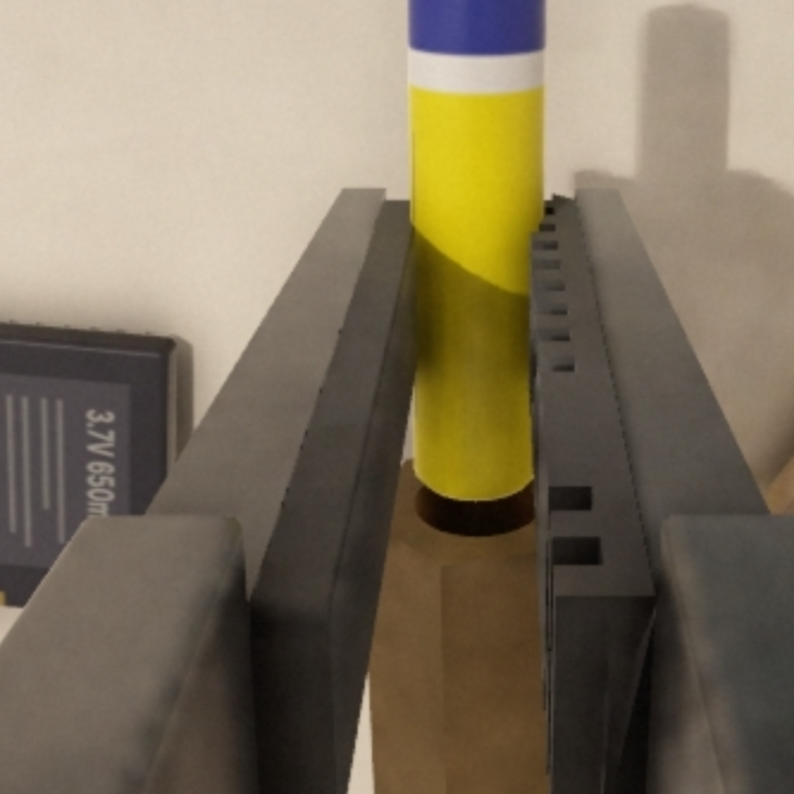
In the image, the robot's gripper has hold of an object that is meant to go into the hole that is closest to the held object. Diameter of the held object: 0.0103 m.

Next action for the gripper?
Shift the object 2.0 mm away from the camera. Then push it straight in.
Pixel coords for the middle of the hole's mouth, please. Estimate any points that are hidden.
(479,500)
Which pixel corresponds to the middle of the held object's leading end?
(476,475)
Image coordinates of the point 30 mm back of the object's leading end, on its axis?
(477,115)
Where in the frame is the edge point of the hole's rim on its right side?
(544,498)
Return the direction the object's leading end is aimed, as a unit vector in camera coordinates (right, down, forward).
[-0.01, 0.97, 0.26]
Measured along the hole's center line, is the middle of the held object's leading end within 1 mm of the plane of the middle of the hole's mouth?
no
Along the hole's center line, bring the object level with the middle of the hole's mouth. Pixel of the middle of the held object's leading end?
(477,513)
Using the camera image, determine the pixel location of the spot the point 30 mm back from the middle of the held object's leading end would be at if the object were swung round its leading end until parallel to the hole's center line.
(471,117)
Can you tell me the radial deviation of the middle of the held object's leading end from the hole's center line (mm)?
2.0 mm
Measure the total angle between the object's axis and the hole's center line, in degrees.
1°
